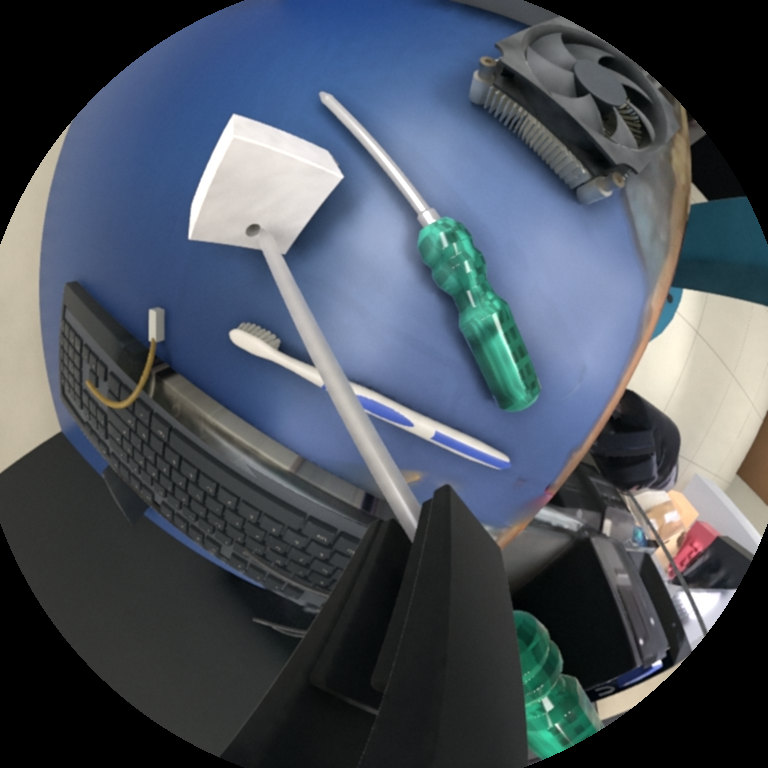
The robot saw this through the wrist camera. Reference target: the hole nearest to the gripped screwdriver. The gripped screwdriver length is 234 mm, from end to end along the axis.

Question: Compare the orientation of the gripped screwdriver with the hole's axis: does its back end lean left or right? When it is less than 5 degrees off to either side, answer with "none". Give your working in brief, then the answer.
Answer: Leading end at (261, 230)
50 mm back along its center line: (299, 304)
If it were straight, that would be at (283, 326)
The difference has a component of 19.5 px right
At about 3.14 px/mm, that's 19.5 / 3.14 = 6.2 mm
Its back end leans asin(6.2 / 50) = 7° that way, so its leading end points left
Answer: Right

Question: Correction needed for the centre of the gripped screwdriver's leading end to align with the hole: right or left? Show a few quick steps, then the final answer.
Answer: Leading end at (261, 230), hole at (253, 230)
Gap along the axis ≈ 1.5 mm
Pushed straight in, it lands at (260, 227)
Its miss has a component of 8.0 px right
Scale that way ≈ 2.35 px/mm
Offset = 8.0 / 2.35 = 3.4 mm
Answer: Left

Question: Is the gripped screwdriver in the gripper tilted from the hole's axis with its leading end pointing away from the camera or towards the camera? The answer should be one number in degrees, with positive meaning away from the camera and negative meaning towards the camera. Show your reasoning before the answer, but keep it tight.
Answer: If it were straight, the gripped screwdriver would be seen about 40° from end-on
It's seen about 31° from end-on
Its back end leans 40 - 31 = 9° towards the camera, so its leading end points away from the camera
Answer: 9
